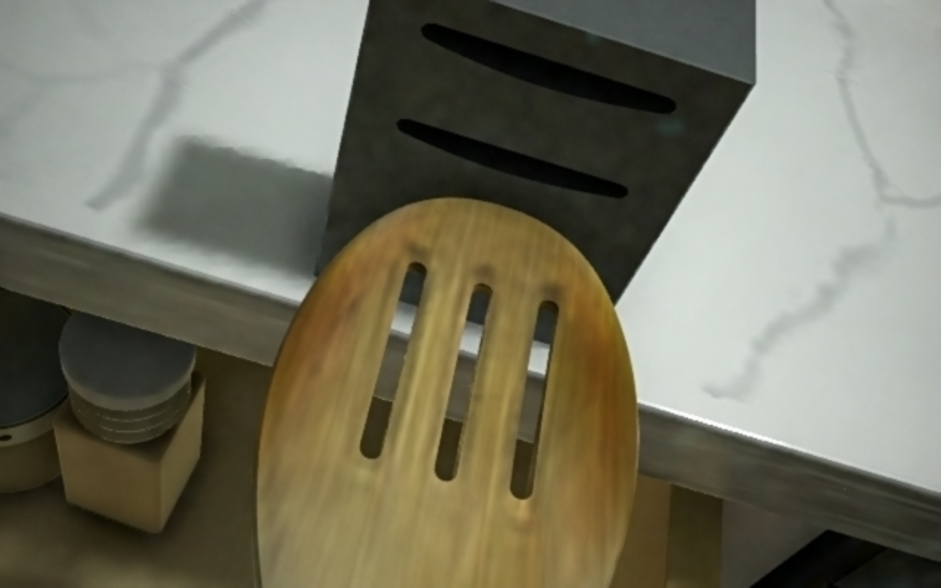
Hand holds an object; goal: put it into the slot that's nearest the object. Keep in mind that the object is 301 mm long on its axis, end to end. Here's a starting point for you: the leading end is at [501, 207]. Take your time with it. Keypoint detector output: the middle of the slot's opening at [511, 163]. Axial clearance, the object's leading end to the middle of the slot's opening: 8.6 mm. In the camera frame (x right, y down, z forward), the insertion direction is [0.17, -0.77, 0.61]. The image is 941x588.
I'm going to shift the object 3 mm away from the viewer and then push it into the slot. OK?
No. That move goes the wrong way. Move the object 3 mm toward the viewer. Then push it straight in.
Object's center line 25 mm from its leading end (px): [480, 310]
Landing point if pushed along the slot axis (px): [508, 175]
